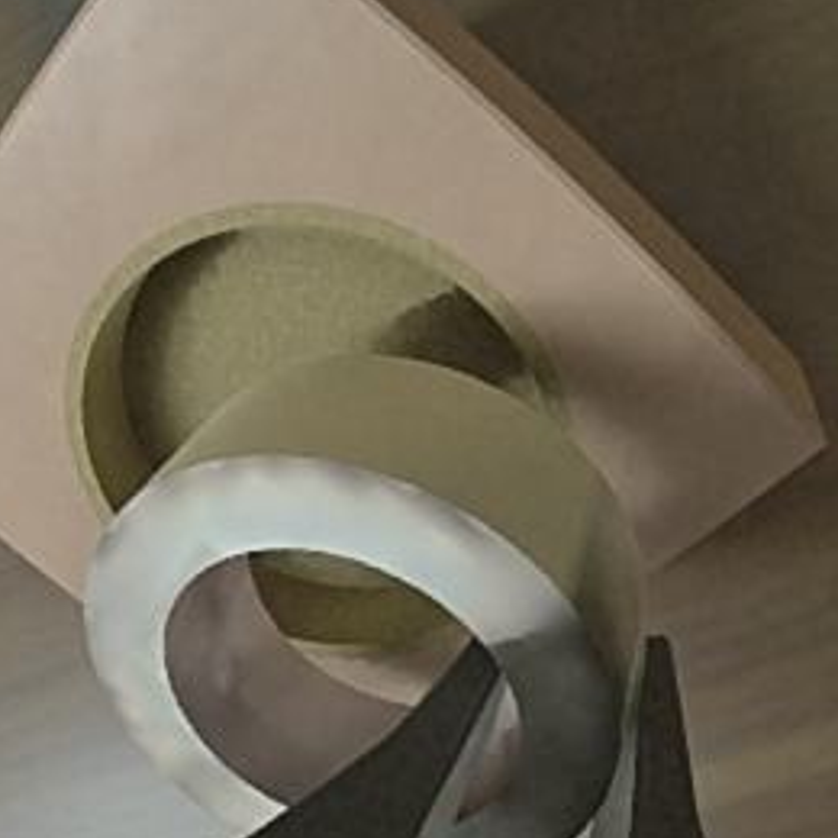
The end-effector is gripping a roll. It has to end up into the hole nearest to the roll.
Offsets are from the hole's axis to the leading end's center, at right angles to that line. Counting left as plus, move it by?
18.6 mm

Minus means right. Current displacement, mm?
-18.6 mm

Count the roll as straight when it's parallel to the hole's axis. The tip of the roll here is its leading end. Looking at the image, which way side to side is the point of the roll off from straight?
Right

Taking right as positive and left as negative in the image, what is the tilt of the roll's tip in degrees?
8°

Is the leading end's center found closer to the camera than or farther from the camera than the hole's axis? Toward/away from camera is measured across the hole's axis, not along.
farther

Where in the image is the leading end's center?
[397, 583]

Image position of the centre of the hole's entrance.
[306, 459]

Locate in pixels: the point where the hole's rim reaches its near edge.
[378, 240]

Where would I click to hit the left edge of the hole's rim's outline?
[83, 376]

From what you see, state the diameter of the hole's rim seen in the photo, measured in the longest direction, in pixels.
487

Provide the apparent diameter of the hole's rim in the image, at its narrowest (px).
401

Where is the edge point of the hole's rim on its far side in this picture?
[253, 627]

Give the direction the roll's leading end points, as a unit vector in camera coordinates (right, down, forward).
[0.31, -0.47, 0.83]

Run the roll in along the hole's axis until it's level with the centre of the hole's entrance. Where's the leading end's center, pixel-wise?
[414, 524]

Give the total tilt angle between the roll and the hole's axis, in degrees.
8
